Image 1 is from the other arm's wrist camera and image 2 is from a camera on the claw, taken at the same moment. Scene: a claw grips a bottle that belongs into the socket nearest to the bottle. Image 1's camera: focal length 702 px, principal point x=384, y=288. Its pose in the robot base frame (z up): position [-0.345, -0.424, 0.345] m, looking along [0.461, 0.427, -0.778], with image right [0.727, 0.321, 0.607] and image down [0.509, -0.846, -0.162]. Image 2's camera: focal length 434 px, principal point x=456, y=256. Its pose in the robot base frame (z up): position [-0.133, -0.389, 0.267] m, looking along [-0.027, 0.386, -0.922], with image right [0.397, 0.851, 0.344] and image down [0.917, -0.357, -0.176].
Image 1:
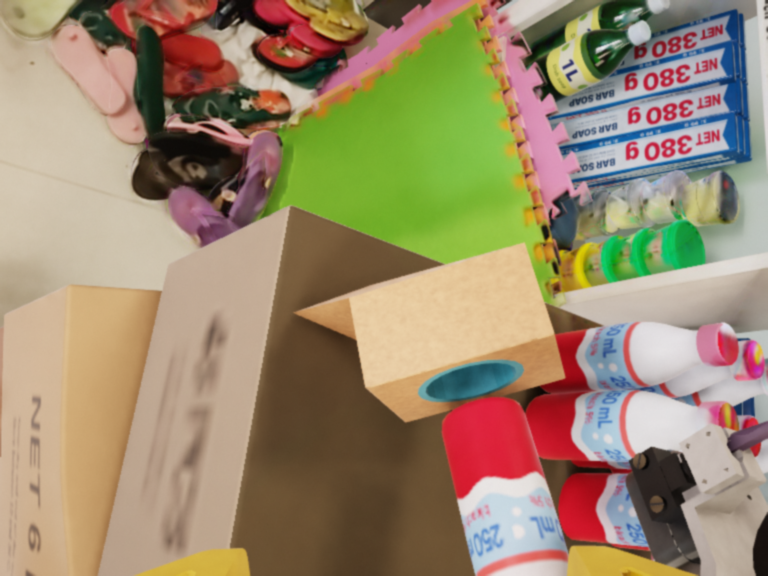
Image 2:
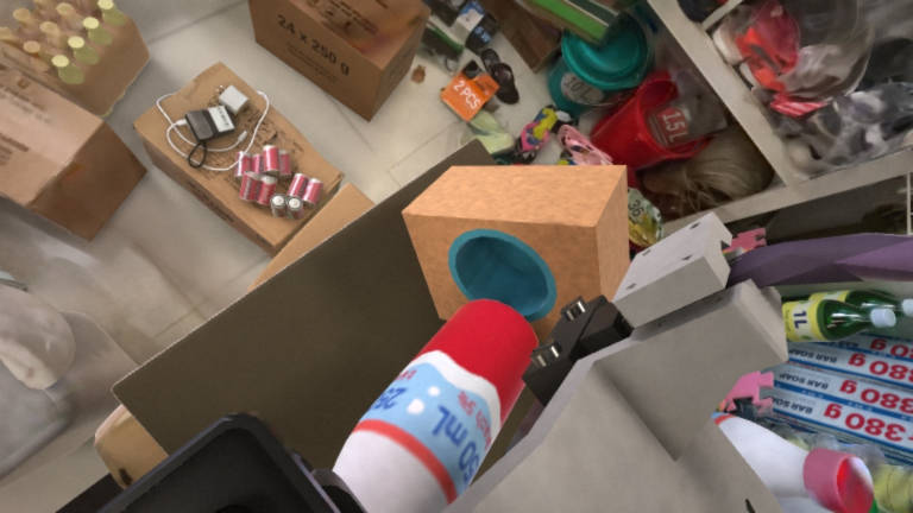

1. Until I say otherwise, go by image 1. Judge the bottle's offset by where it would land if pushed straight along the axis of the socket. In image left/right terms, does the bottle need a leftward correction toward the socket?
Yes
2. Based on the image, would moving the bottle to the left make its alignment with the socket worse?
No
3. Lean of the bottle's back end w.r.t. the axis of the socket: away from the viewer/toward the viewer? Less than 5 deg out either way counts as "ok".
toward
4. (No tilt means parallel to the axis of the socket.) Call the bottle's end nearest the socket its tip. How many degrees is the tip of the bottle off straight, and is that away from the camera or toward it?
9°, away from the camera
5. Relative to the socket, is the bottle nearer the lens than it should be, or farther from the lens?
Farther
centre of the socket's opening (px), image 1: x=470, y=382
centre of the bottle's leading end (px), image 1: x=480, y=414
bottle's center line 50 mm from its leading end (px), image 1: x=505, y=503
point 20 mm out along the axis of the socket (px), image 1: x=480, y=419
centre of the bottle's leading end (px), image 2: x=497, y=335
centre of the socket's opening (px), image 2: x=499, y=278
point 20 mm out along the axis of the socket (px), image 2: x=480, y=306
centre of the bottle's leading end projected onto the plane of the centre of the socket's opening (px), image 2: x=505, y=321
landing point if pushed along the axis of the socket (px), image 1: x=476, y=398
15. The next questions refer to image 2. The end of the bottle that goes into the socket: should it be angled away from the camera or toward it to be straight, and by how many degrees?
Toward the camera, 8°
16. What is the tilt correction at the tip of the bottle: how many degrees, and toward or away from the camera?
8° toward the camera
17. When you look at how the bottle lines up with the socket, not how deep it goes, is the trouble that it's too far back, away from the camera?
Yes
